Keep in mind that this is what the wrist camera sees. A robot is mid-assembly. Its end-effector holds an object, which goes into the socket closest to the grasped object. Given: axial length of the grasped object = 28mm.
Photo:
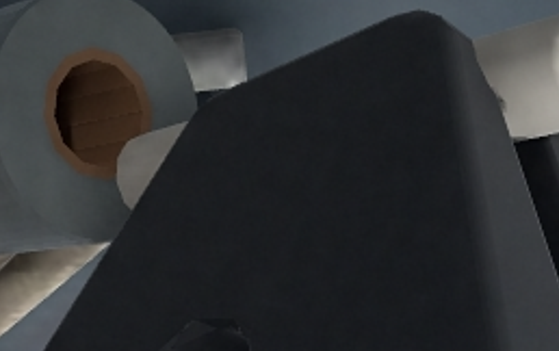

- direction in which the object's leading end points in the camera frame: [-0.62, 0.17, 0.77]
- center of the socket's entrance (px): (99, 113)
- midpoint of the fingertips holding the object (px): (372, 89)

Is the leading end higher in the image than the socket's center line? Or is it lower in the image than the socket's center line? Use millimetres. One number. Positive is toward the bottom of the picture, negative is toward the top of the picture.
3.8

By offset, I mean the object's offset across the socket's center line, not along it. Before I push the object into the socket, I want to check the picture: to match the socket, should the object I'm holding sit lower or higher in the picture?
higher

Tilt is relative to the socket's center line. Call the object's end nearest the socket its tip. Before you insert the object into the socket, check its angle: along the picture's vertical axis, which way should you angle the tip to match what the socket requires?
Up
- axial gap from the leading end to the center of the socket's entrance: 2.9 mm
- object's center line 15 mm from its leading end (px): (355, 125)
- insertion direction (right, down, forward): [-0.59, 0.10, 0.80]
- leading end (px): (145, 179)
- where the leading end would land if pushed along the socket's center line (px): (112, 184)

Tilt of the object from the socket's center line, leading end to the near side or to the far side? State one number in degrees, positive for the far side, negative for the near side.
-3.0
